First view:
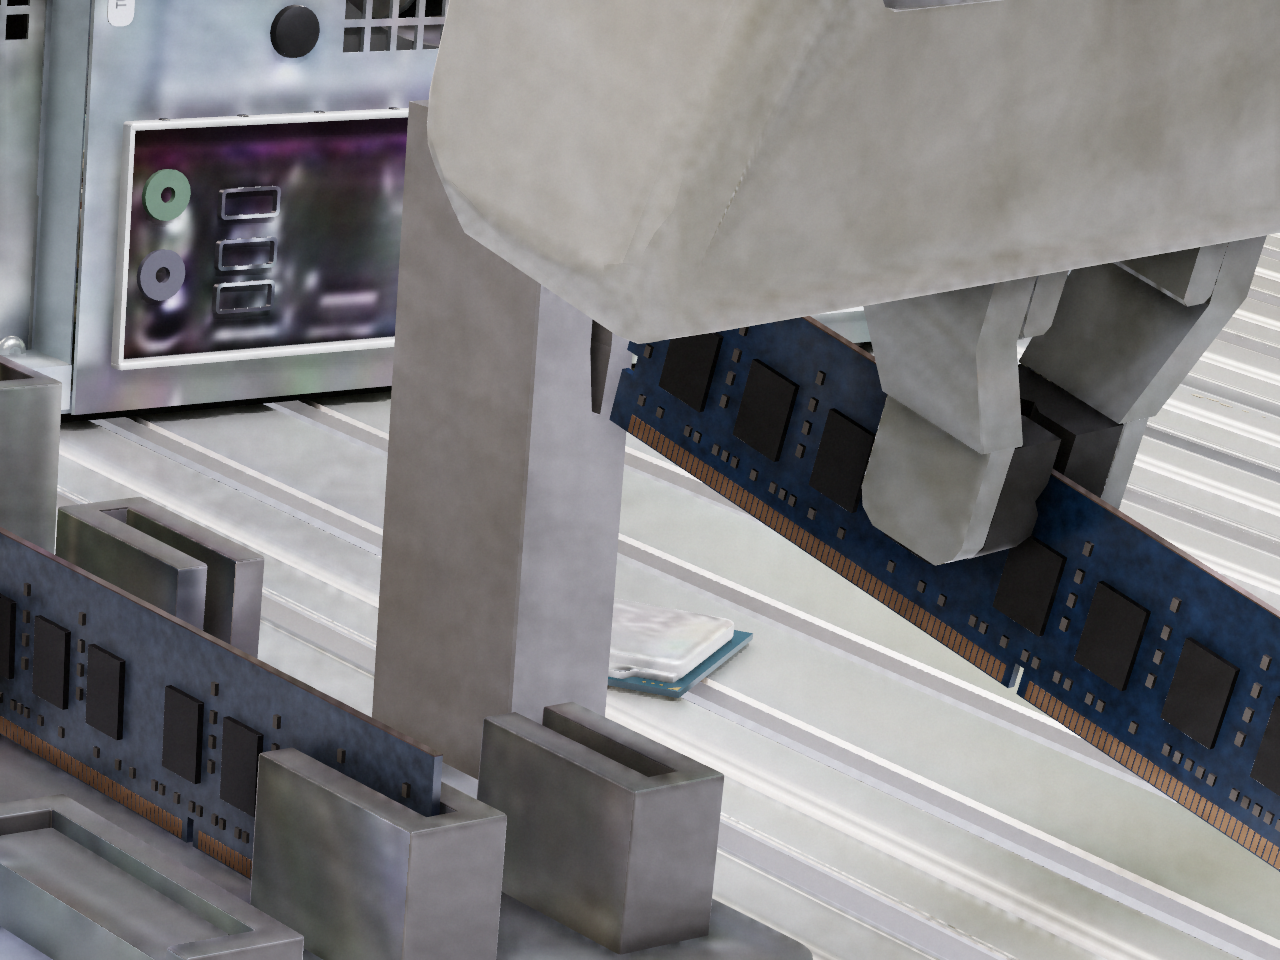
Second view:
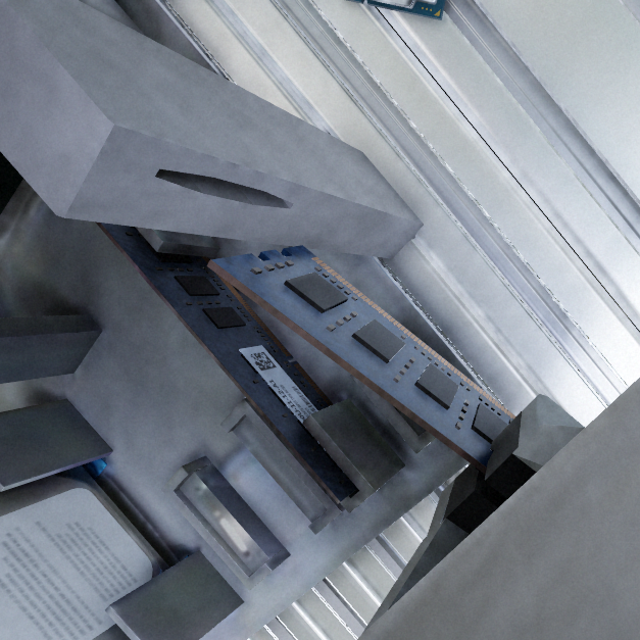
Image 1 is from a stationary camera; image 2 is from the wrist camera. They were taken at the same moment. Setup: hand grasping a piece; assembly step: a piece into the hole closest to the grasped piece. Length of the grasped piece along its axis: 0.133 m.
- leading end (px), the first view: (636, 323)
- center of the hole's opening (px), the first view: (603, 310)
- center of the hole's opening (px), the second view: (236, 192)
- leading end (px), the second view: (262, 253)
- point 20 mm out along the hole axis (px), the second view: (304, 272)
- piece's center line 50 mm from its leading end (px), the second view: (463, 410)
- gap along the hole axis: 12.1 mm
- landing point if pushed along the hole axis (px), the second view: (220, 205)
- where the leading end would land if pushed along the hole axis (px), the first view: (583, 303)

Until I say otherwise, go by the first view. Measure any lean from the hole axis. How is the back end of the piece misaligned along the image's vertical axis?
Tilted down

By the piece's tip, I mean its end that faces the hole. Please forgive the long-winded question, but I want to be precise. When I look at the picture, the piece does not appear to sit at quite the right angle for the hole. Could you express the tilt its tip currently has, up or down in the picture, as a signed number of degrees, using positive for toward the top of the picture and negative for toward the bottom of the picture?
+10°

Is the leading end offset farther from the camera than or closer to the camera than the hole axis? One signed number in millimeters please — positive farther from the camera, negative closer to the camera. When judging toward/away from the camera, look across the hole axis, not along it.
-3.9

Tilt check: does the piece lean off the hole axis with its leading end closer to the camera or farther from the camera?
closer

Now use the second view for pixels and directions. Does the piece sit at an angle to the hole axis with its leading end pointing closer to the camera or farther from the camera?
closer
